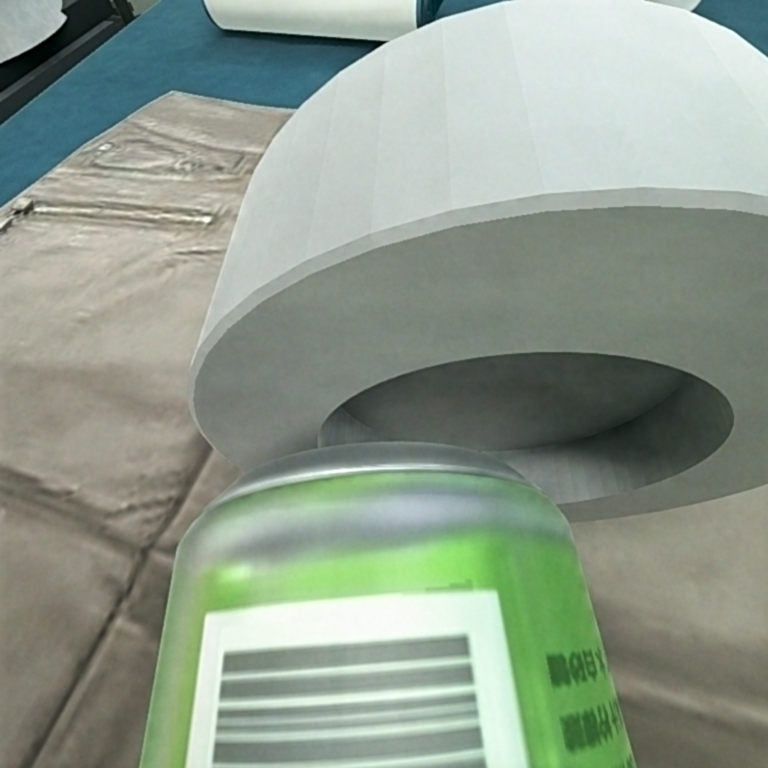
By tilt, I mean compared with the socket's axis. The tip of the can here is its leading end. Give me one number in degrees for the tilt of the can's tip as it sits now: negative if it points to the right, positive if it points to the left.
+6°
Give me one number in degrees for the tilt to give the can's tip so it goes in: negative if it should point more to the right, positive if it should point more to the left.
-6°
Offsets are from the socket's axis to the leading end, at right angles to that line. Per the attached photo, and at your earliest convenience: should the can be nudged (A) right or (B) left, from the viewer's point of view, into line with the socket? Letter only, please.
A
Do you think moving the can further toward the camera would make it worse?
No
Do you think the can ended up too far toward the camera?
No
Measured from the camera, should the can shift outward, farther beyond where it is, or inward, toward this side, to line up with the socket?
Inward
